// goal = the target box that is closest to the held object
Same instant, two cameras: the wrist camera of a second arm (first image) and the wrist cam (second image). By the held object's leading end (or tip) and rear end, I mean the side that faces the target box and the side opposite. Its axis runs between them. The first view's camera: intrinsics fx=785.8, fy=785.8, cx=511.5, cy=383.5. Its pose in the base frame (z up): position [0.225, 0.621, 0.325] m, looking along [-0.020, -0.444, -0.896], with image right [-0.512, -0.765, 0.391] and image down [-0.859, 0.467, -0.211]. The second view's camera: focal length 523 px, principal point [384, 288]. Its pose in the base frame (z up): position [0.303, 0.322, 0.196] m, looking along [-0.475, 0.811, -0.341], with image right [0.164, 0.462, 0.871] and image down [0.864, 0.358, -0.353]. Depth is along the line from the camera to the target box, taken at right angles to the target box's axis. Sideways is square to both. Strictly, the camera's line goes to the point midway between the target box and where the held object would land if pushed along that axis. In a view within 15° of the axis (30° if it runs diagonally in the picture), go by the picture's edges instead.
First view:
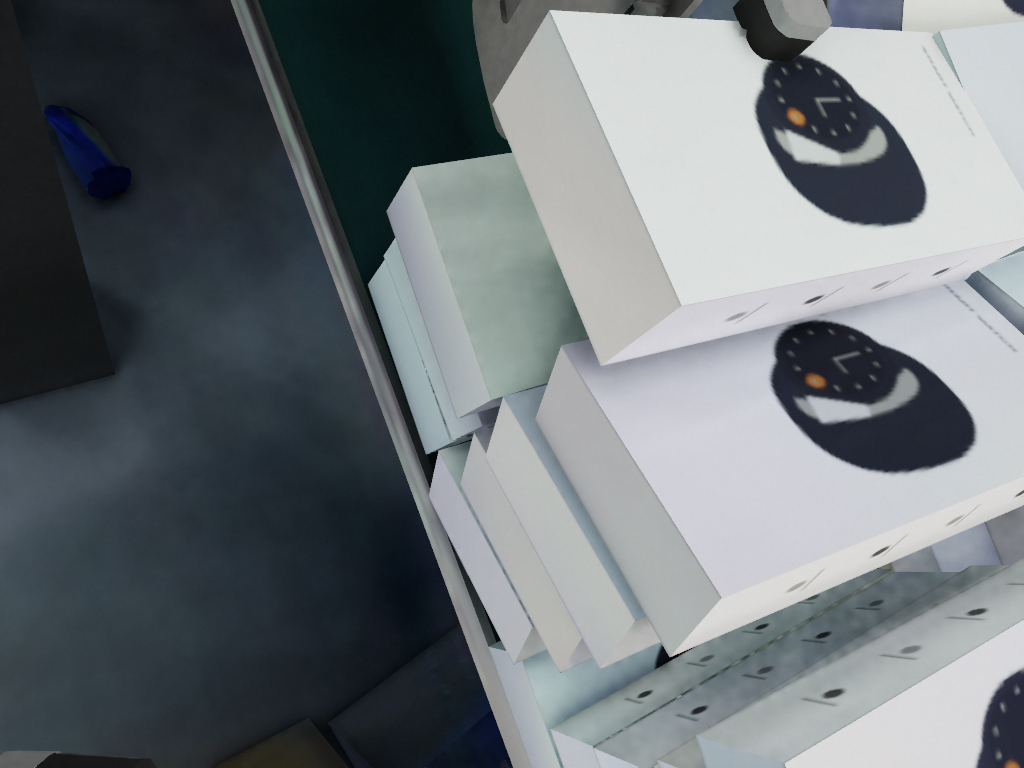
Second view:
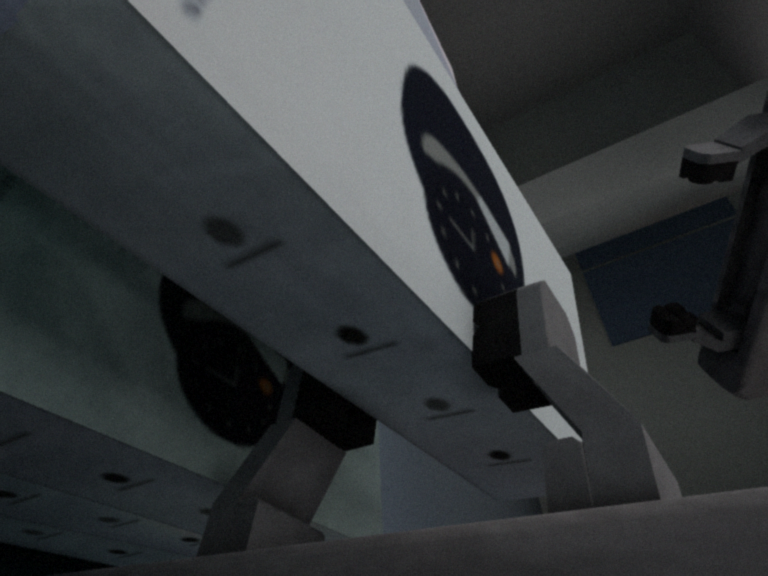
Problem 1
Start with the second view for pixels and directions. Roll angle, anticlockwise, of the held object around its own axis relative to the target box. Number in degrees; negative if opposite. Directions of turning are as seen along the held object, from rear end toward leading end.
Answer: -2

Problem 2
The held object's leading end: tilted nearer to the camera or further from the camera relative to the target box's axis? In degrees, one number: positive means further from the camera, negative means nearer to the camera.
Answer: 10

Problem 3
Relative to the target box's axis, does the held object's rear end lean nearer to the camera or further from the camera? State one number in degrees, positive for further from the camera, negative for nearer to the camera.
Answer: -10

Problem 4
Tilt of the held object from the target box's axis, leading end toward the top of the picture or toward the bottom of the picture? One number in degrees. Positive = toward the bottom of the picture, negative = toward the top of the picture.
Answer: -2
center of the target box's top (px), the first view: [651, 237]
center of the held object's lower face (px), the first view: [753, 205]
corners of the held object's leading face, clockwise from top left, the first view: [492, 104], [854, 98], [953, 283], [600, 366]
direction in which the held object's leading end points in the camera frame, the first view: [-0.42, 0.37, 0.83]
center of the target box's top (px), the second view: [242, 347]
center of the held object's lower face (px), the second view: [358, 256]
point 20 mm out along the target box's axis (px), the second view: [299, 324]
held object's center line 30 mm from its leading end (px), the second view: [459, 215]
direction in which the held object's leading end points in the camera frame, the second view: [-0.82, 0.29, 0.49]
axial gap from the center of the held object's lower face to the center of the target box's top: 43.5 mm
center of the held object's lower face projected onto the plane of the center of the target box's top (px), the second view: [230, 312]
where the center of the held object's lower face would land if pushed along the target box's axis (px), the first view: [673, 255]

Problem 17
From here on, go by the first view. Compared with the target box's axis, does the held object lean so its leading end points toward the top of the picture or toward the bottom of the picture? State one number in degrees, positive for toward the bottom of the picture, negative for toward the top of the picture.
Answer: 6

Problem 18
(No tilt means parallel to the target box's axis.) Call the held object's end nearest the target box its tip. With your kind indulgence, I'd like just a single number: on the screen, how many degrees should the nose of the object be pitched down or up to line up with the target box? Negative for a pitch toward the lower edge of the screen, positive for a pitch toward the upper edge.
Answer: +6°
